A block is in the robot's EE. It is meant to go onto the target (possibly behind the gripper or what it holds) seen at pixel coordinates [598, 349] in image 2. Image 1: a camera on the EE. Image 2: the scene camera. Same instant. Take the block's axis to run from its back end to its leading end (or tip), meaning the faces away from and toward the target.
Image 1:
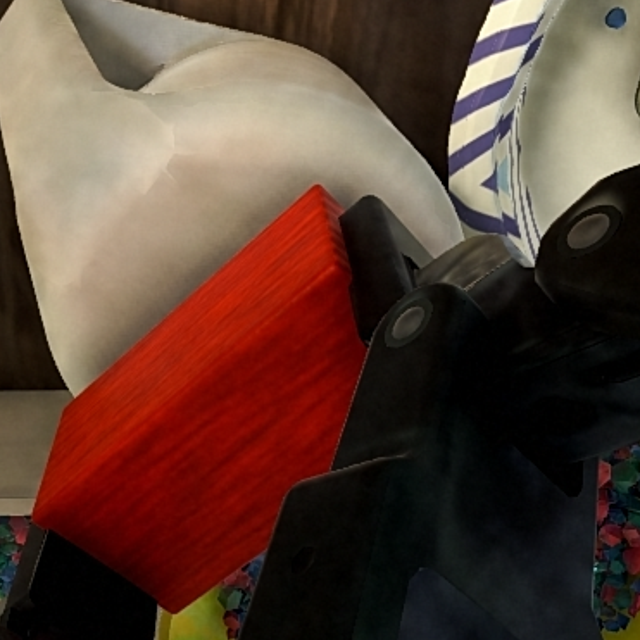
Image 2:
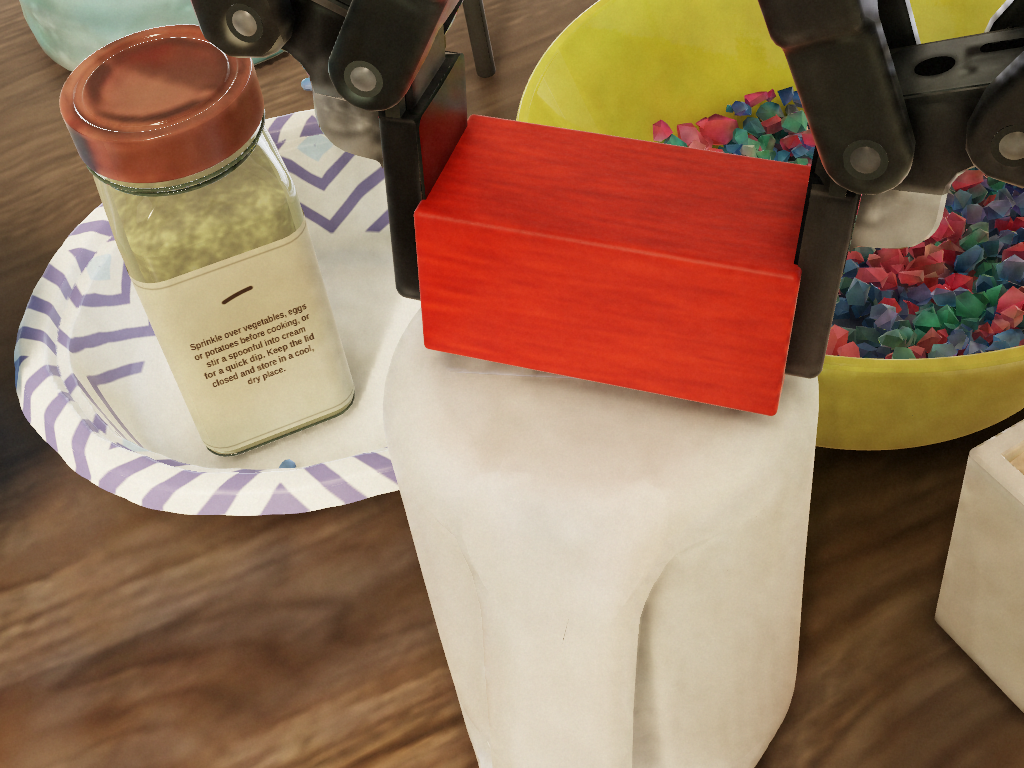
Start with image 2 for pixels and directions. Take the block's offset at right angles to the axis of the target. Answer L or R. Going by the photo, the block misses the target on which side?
R
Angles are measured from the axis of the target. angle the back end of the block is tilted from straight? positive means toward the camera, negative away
-4°
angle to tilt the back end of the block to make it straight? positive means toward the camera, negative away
+4°
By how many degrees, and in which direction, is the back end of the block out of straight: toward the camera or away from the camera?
4°, away from the camera
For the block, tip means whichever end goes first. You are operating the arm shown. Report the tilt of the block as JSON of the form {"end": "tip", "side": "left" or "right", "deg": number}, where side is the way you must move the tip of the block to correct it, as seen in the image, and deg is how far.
{"end": "tip", "side": "right", "deg": 6}
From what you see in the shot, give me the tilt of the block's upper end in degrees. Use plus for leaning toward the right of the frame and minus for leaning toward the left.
6°
